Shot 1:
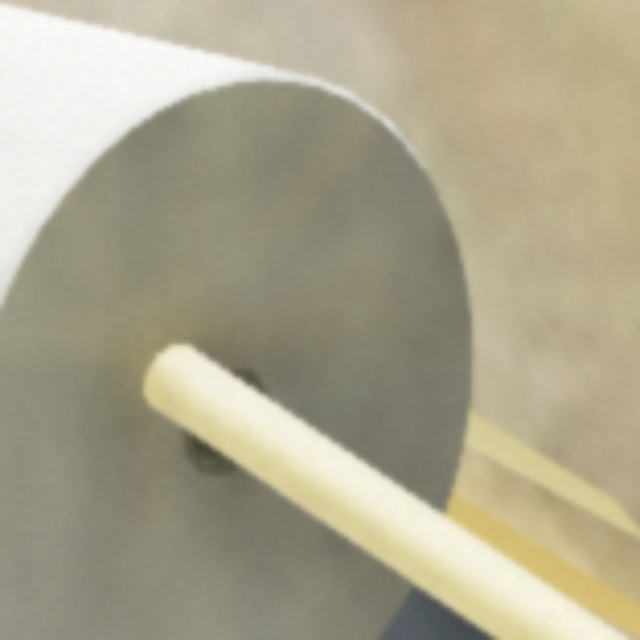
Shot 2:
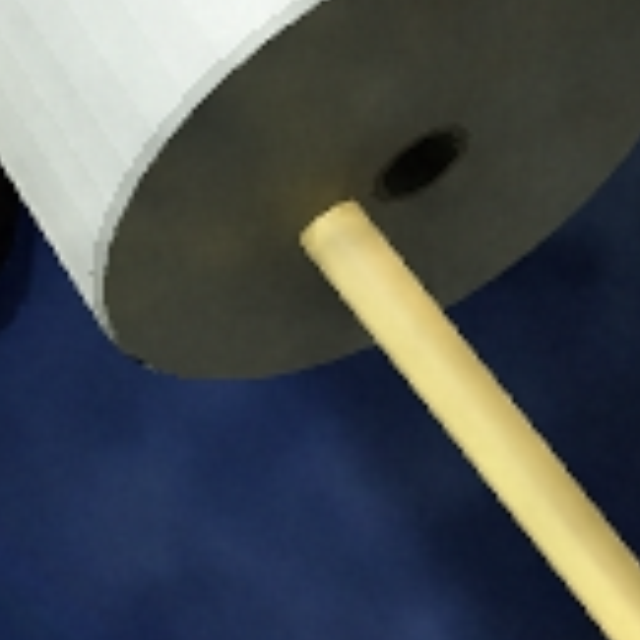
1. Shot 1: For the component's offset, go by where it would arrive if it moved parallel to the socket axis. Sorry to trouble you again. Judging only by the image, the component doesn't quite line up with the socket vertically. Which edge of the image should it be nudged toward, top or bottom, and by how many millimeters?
Bottom, 1.6 mm
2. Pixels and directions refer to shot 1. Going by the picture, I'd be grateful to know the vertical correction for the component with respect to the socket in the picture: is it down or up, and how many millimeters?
Down, 1.6 mm
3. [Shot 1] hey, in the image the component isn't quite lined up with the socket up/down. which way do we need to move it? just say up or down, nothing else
down
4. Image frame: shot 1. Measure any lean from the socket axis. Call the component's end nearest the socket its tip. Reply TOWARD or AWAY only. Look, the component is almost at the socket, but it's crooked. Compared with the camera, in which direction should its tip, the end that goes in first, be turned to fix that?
AWAY
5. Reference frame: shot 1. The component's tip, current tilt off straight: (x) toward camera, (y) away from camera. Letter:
x
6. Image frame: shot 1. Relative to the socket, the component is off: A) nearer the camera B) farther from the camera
A
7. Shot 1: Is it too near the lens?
Yes
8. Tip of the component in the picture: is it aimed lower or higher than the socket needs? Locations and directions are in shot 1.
higher
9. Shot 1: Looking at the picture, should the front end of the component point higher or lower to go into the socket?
lower
